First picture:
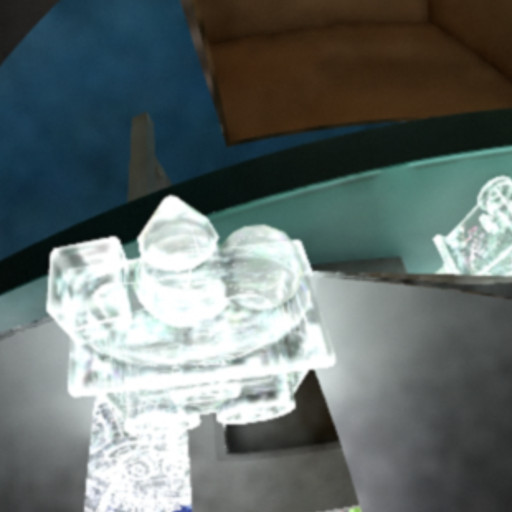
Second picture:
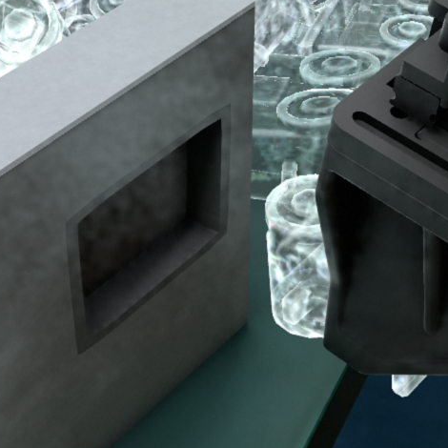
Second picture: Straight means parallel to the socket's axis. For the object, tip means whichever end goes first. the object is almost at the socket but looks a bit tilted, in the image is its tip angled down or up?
its tip is angled down.
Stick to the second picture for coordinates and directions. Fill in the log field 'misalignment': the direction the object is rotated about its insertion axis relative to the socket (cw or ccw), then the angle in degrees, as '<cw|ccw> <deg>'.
ccw 2.0
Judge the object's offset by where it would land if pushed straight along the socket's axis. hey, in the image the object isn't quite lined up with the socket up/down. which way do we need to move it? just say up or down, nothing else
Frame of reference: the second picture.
down
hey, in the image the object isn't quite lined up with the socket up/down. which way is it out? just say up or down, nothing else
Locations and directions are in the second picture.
up
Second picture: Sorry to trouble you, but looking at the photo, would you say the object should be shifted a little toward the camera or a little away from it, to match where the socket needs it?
toward
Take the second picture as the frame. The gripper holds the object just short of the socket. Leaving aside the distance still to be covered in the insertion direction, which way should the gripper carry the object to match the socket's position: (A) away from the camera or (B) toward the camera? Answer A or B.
B
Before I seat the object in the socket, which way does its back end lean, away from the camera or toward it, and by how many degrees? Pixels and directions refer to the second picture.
Toward the camera, by 2.9 degrees.
